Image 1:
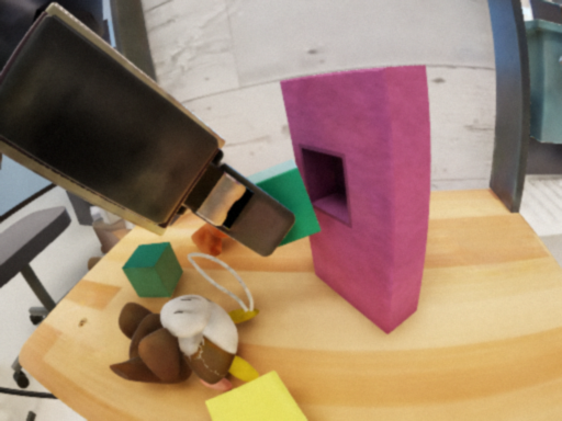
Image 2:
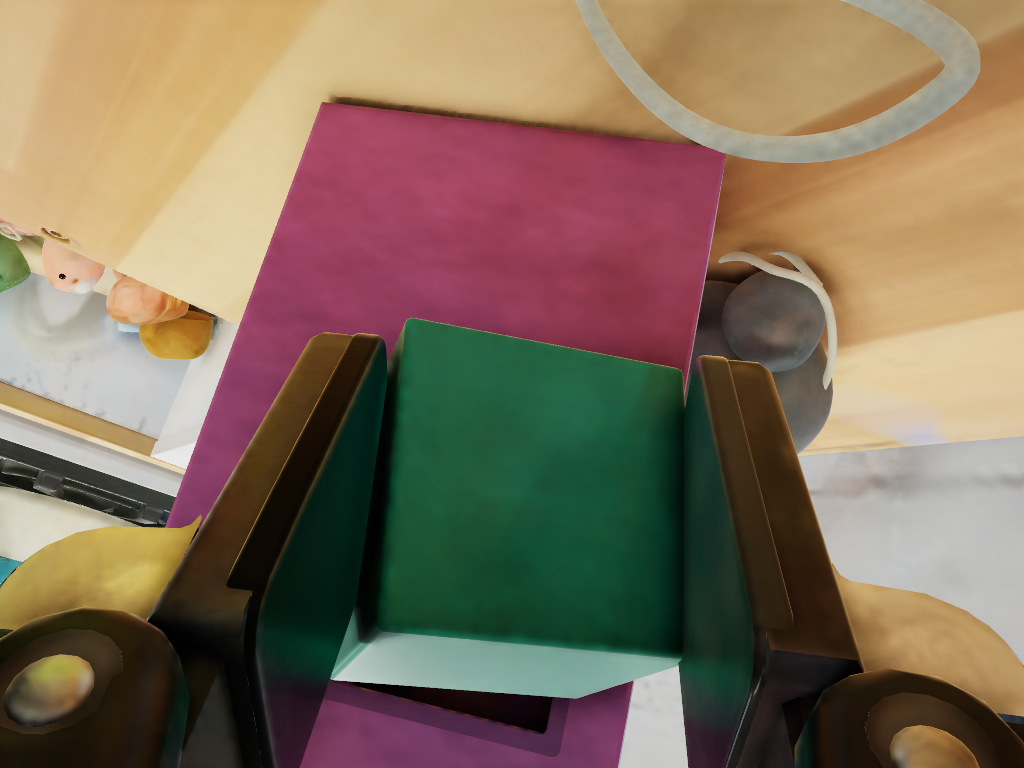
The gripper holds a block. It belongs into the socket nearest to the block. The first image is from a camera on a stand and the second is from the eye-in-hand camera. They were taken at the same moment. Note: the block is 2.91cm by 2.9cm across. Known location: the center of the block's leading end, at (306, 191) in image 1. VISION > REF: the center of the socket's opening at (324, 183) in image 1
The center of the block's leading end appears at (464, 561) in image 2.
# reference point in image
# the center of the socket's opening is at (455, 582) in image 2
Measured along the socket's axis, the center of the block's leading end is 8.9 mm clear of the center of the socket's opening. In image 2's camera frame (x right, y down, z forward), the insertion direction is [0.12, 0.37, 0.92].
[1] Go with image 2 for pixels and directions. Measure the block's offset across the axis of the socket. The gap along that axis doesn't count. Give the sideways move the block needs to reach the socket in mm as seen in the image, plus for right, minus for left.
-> -3 mm
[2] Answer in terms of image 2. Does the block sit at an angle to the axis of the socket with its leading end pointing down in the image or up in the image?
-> Down
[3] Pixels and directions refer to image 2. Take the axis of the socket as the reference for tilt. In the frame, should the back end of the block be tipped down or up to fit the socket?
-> down
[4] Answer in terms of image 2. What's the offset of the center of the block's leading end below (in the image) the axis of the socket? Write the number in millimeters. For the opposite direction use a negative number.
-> -1
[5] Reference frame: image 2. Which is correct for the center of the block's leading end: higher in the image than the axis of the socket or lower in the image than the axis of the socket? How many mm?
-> 1 mm higher
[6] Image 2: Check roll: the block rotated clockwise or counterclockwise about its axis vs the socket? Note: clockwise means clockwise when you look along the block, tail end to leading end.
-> Counterclockwise
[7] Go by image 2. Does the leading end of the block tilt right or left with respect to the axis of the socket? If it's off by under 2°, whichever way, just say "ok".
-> Left
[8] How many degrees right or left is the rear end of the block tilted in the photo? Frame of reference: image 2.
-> 25° right.
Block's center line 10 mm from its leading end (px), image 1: (285, 199)
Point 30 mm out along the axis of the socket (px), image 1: (266, 207)
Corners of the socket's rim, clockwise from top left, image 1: (301, 147), (342, 157), (349, 223), (310, 203)
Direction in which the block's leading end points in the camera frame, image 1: [0.93, -0.36, -0.09]
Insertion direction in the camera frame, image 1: [0.86, -0.37, 0.35]
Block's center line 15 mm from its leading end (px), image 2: (503, 525)
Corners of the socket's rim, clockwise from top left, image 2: (376, 449), (595, 491), (545, 735), (309, 676)
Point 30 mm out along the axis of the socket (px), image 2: (398, 531)
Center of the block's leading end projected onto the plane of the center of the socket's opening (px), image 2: (476, 574)
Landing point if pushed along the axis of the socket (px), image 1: (321, 185)
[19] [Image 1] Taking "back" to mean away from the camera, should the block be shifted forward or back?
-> forward
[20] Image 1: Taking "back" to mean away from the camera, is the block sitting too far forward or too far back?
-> too far back
